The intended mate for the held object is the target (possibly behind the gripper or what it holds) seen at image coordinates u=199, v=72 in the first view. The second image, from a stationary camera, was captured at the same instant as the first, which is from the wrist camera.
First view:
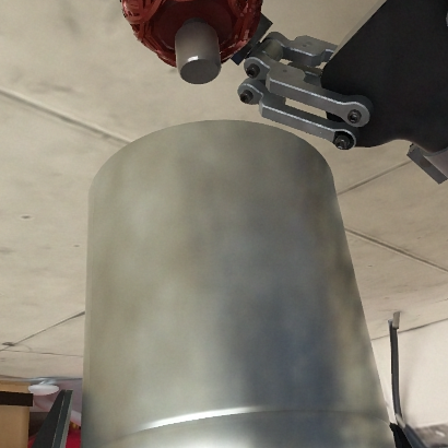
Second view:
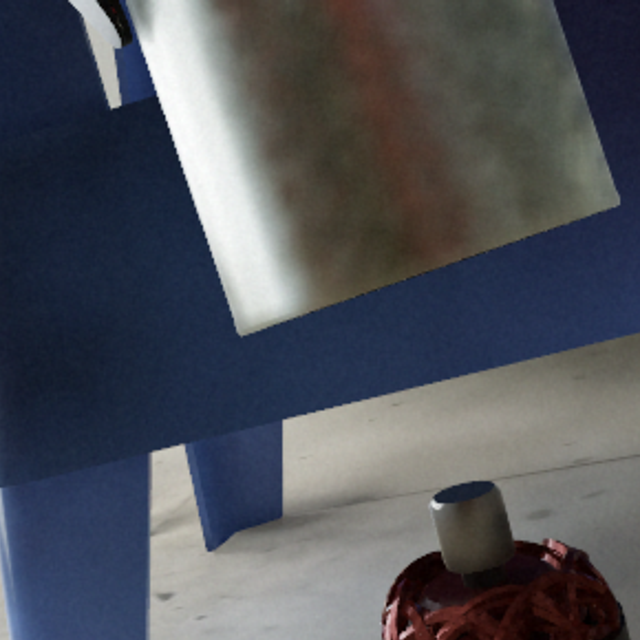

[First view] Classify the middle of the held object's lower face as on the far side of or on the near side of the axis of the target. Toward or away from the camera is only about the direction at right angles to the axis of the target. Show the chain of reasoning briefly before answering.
The first view: leading end at (212,203), target at (199,72)
The second view: leading end at (426,272), target at (463,491)
Let g be the gap along the axis, d the offset away from the first view's camera, and s the offset to the right in the first view
s ≈ 0.0 mm
In the first view it looks 30.9 mm out along the axis: 0.78 g + 0.63 d = 30.9
In the second view it looks 33.1 mm out along the axis: 0.96 g - 0.24 d + 0.15 s = 33.1
Solving: g = 35.7 mm, d = 4.9 mm
Answer: far side
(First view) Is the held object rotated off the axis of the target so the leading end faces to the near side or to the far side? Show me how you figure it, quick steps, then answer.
If it were straight, the held object would be seen about 64° from end-on
It's seen about 55° from end-on
Its rear end leans 64 - 55 = 9° to the near side, so its leading end points to the far side
Answer: far side
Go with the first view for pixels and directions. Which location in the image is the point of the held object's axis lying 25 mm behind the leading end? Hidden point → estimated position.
(221,296)
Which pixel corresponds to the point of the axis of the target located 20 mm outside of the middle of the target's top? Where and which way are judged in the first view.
(206,137)
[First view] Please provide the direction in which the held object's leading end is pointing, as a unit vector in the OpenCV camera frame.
[-0.10, -0.85, 0.52]
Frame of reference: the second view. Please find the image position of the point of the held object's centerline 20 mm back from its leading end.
(383,144)
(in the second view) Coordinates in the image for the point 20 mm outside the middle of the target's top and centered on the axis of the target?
(432,371)
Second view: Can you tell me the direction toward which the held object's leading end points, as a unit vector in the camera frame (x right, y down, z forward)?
[0.33, 0.94, 0.06]
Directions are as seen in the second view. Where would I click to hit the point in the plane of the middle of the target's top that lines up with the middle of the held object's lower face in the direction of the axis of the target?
(482,495)
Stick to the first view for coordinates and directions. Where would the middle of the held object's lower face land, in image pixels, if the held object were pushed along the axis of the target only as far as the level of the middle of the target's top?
(200,84)
